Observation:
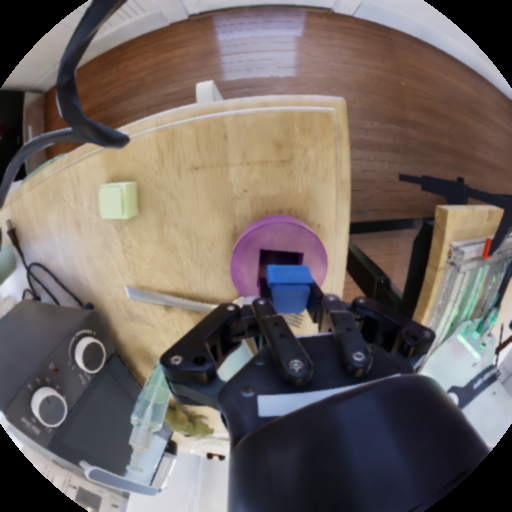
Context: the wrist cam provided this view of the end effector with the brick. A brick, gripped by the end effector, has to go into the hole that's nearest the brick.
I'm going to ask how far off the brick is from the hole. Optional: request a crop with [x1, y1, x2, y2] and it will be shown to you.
[220, 210, 330, 320]
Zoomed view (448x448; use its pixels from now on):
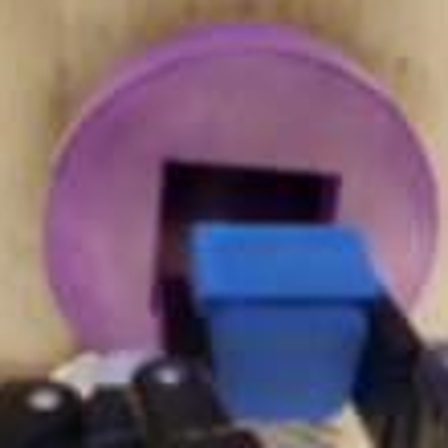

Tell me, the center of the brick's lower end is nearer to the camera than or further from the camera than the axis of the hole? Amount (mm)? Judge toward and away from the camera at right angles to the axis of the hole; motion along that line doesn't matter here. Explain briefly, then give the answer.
Leading end at (265, 285), hole at (243, 247)
Gap along the axis ≈ 9.9 mm
Pushed straight in, it lands at (260, 261)
Its miss has a component of 16.4 px further from the camera
Scale that way ≈ 4.21 px/mm
Offset = 16.4 / 4.21 = 3.9 mm
Answer: further, 3.9 mm

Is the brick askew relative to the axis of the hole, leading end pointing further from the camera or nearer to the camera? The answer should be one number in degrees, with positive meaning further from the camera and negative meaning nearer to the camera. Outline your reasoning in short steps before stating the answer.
Leading end at (265, 285)
20 mm back along its center line: (280, 361)
If it were straight, that would be at (277, 342)
The difference has a component of 21.3 px further from the camera
At about 4.47 px/mm, that's 21.3 / 4.47 = 4.8 mm
Its tail end leans asin(4.8 / 20) = 14° that way, so its leading end points nearer to the camera
Answer: -14

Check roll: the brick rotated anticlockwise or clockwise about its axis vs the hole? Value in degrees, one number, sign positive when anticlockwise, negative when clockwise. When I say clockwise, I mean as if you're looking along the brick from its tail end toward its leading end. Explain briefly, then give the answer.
Across its leading end, its midline runs from (185, 285) to (343, 284)
Matched to the hole, that would run from (185, 283) to (342, 286)
So it's rolled about 2° anticlockwise
Answer: 2

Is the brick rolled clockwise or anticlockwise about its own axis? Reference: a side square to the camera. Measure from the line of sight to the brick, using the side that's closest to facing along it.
clockwise

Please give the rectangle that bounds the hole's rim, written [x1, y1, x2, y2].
[149, 159, 343, 325]

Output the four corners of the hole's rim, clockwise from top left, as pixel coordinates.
(163, 159), (343, 173), (314, 325), (149, 316)

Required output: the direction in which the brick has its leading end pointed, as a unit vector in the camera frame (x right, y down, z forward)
[-0.04, -0.61, 0.79]

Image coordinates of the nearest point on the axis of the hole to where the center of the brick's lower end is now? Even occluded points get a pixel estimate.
(248, 271)
